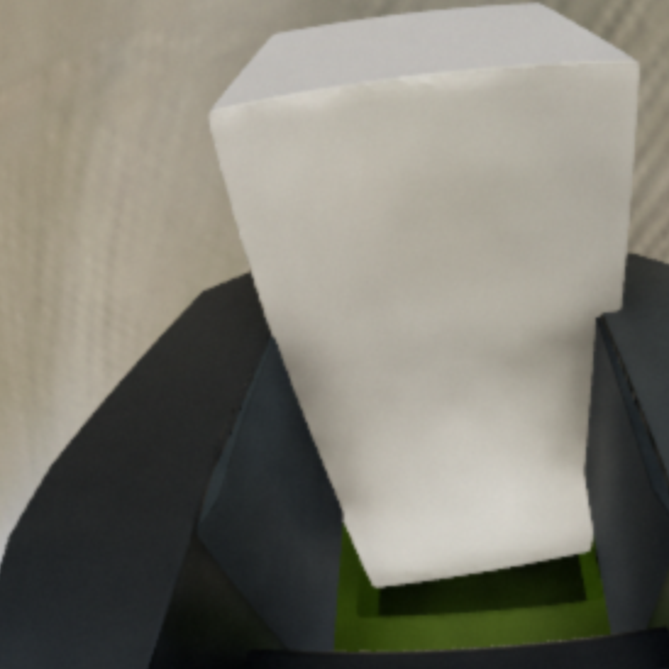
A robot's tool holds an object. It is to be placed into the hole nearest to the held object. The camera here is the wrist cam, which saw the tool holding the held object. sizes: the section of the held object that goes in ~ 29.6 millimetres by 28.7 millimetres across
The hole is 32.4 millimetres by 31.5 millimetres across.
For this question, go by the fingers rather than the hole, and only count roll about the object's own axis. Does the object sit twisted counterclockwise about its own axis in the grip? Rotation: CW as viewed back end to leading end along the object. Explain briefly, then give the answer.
Across its leading end, its midline runs from [368, 507] to [565, 475]
Square in the fingers, that would run from [368, 497] to [567, 484]
So it's rolled about 7° counterclockwise
=> Yes

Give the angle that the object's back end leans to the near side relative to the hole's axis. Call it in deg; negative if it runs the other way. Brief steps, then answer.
Leading end at [467, 492]
50 mm back along its center line: [427, 169]
If it were straight, that would be at [432, 168]
The difference has a component of 1.1 px to the near side
At about 4.08 px/mm, that's 1.1 / 4.08 = 0.3 mm
Its back end leans asin(0.3 / 50) = 0° that way
=> 0

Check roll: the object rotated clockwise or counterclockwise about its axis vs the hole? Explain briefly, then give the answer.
Across its leading end, its midline runs from [368, 507] to [565, 475]
Matched to the hole, that would run from [368, 498] to [567, 483]
So it's rolled about 6° counterclockwise
=> Counterclockwise

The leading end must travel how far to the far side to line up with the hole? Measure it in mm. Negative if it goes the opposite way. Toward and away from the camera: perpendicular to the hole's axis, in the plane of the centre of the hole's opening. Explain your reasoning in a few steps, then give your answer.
Leading end at [467, 492], hole at [473, 514]
Gap along the axis ≈ 0.9 mm
Pushed straight in, it lands at [468, 495]
Its miss has a component of 18.7 px to the far side
Scale that way ≈ 5.52 px/mm
Offset = 18.7 / 5.52 = 3.4 mm
=> -3.4

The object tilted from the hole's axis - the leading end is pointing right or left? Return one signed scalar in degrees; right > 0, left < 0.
+1

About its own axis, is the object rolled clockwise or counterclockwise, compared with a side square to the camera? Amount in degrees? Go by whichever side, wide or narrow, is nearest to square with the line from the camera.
Counterclockwise, 2°

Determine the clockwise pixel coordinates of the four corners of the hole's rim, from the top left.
[369, 440], [567, 425], [603, 598], [356, 617]

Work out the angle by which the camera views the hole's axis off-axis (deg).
34°

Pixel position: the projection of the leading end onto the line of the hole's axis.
[472, 510]

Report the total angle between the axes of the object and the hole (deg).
1°
